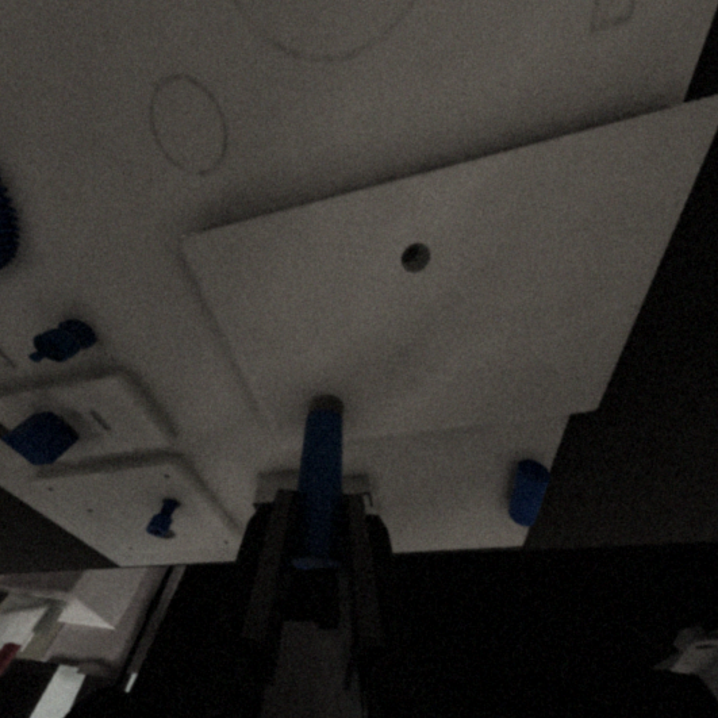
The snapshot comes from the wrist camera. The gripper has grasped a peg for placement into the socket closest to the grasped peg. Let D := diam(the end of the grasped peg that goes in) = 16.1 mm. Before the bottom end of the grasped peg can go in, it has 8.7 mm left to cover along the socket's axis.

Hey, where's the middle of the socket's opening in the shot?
(326, 408)

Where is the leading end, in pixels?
(324, 418)

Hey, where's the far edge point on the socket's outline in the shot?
(325, 421)

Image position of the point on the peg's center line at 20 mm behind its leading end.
(321, 463)

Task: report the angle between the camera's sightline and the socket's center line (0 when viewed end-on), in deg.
43

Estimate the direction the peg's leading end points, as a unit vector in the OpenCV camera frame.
[0.04, -0.67, 0.74]

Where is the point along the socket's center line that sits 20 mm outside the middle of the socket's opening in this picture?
(324, 443)

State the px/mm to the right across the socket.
2.1

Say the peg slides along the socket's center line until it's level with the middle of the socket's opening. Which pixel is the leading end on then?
(325, 404)

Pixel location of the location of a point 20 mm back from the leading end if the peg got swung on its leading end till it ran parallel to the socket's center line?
(321, 458)

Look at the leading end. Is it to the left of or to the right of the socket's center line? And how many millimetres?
0.6 mm left

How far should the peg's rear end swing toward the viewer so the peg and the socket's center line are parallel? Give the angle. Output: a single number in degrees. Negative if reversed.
+10

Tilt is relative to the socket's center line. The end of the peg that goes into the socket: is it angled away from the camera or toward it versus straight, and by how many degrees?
Toward the camera, 10°

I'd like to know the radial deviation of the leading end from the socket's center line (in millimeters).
2.2
